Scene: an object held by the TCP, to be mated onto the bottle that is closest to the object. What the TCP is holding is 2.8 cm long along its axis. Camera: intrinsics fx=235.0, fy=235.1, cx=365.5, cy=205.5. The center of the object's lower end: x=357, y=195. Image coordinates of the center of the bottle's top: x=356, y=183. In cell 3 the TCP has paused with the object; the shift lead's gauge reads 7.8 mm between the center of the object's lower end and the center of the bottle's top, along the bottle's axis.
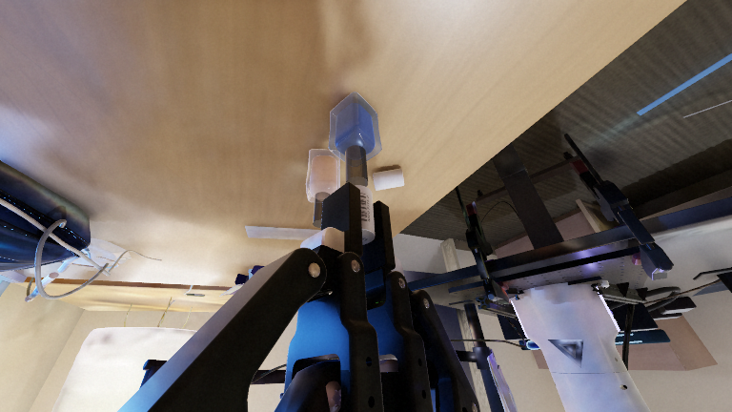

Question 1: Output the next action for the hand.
Tilt the object's tail end 4° farther from the camera, pivoting on its leading end. Then guide it straight on.
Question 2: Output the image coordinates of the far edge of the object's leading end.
x=357, y=204
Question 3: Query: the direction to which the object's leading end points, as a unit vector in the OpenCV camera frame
[-0.05, -0.80, 0.59]
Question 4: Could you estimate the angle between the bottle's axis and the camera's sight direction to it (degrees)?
52°
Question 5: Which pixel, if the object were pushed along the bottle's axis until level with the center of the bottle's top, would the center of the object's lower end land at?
x=356, y=184
